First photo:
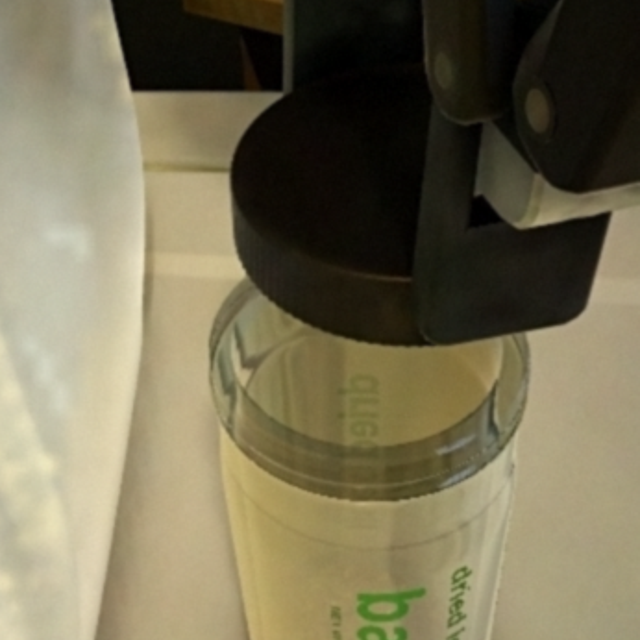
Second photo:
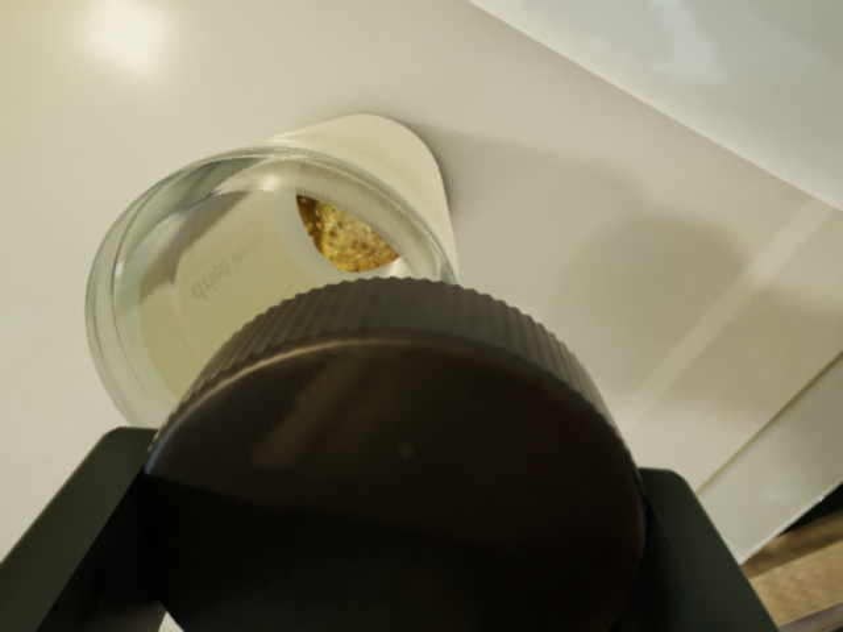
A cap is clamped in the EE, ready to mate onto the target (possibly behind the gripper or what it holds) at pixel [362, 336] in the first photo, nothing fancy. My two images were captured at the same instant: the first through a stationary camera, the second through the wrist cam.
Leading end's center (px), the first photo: [401, 224]
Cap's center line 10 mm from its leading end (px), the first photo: [403, 174]
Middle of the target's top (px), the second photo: [274, 354]
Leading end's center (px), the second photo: [397, 475]
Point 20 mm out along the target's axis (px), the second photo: [212, 461]
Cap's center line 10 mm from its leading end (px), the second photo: [392, 539]
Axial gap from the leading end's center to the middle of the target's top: 4.5 mm
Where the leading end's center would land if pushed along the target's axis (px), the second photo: [399, 451]
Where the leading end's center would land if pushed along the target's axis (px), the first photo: [401, 245]

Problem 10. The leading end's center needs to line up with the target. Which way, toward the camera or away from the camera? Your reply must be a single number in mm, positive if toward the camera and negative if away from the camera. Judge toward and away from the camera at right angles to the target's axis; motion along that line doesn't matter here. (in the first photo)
19.4

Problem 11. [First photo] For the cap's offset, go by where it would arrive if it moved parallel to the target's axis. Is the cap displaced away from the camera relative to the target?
Yes

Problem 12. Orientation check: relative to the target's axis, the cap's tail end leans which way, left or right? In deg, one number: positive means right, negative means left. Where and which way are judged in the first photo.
0.9

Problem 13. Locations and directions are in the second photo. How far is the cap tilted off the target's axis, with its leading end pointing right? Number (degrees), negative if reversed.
-0.4
